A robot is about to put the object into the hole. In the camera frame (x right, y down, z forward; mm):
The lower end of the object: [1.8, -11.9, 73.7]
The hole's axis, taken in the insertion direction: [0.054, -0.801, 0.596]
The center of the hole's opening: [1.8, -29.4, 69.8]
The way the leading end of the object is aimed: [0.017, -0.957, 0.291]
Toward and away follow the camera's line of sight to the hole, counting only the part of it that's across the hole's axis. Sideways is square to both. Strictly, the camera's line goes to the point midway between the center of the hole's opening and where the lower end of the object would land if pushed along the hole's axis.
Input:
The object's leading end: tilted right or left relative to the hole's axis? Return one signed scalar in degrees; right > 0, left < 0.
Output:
-3
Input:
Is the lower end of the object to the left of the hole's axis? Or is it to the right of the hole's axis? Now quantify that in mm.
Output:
1.0 mm right
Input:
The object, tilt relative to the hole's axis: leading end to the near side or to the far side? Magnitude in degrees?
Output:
20° to the near side
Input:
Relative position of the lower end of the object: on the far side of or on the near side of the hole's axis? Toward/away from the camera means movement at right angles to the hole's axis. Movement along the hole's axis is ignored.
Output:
far side
